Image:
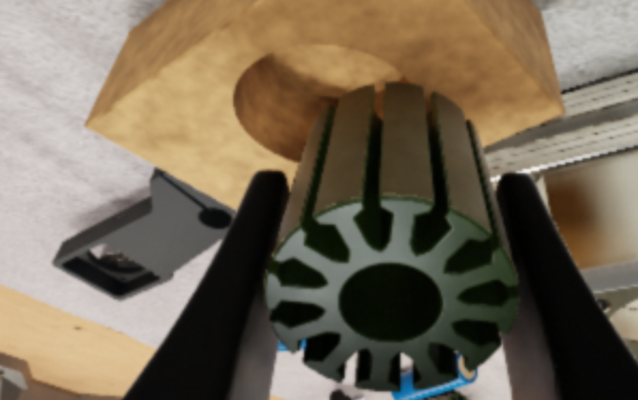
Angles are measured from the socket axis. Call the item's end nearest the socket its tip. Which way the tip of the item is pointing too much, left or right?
It points too much to the right.

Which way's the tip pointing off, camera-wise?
Away from the camera.

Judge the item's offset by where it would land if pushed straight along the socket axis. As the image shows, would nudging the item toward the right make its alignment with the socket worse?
Yes
